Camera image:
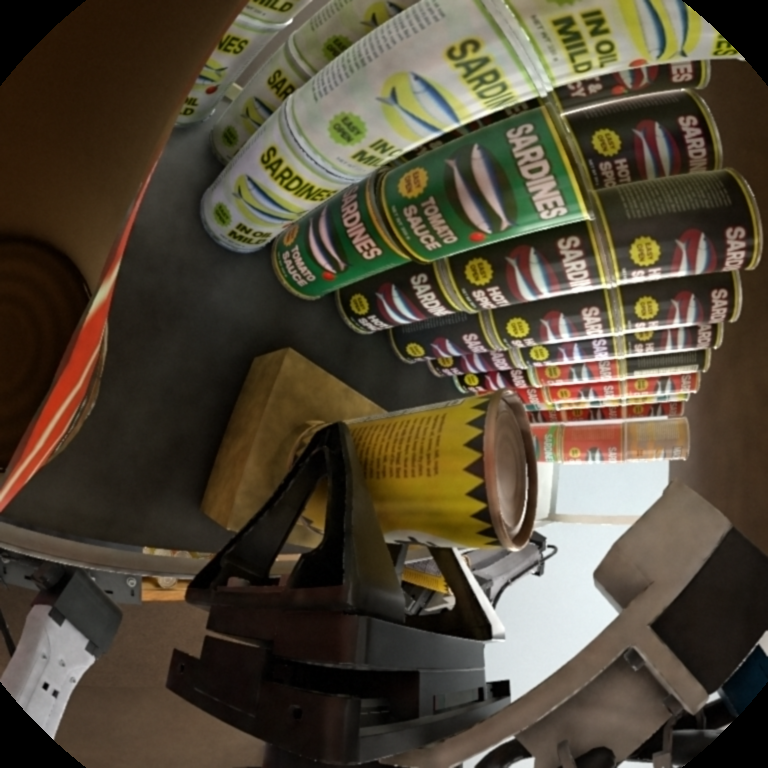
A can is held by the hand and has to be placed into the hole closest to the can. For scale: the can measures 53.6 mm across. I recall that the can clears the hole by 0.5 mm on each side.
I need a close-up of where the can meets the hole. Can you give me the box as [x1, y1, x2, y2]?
[230, 220, 630, 620]
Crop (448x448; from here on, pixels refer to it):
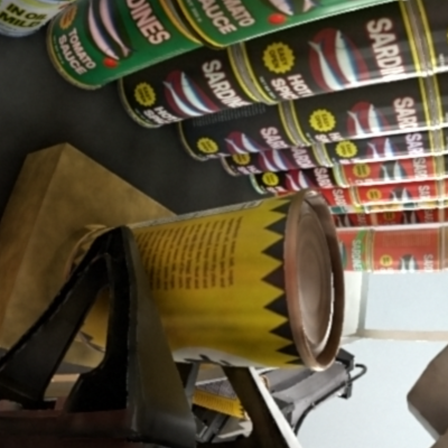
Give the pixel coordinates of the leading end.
[114, 290]
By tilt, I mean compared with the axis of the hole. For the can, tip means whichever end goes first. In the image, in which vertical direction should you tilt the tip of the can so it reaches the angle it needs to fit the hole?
Up
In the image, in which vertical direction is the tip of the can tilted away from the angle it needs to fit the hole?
Down
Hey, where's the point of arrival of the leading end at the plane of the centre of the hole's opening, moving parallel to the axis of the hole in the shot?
[91, 285]
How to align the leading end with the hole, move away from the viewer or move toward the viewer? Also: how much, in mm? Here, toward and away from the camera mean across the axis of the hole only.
2.7 mm away
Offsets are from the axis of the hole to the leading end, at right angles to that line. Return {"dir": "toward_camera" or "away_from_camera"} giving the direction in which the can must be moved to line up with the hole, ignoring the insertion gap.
{"dir": "away_from_camera"}
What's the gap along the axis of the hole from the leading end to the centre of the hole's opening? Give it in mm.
15.8 mm
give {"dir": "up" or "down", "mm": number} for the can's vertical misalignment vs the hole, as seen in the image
{"dir": "down", "mm": 1.1}
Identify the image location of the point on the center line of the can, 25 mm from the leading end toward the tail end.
[159, 289]
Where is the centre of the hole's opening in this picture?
[96, 284]
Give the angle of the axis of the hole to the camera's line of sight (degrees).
38
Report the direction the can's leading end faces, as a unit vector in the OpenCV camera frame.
[-0.79, 0.20, 0.58]
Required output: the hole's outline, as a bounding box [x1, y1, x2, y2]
[44, 224, 139, 342]
